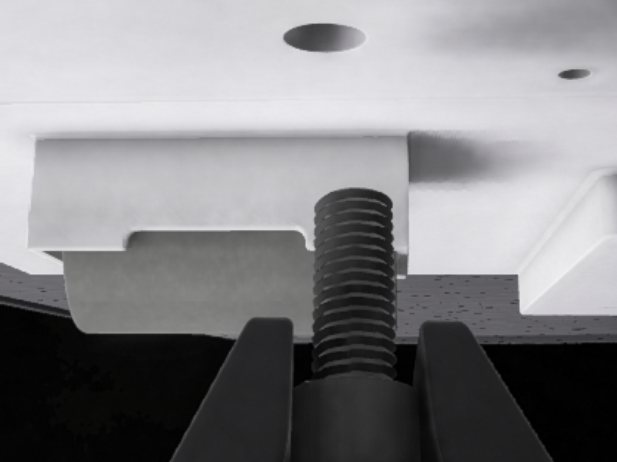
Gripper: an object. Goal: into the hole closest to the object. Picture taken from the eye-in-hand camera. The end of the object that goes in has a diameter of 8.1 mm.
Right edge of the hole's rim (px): [366, 39]
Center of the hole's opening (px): [325, 39]
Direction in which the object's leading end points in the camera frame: [0.01, -0.86, 0.52]
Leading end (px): [353, 204]
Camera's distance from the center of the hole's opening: 11.5 cm
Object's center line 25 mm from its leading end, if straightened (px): [353, 455]
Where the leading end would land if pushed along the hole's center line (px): [353, 38]
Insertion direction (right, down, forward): [0.01, -0.96, 0.27]
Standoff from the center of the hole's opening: 18.4 mm
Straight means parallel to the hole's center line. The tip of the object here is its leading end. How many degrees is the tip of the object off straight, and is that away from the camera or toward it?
15.5°, away from the camera
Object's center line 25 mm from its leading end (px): [354, 447]
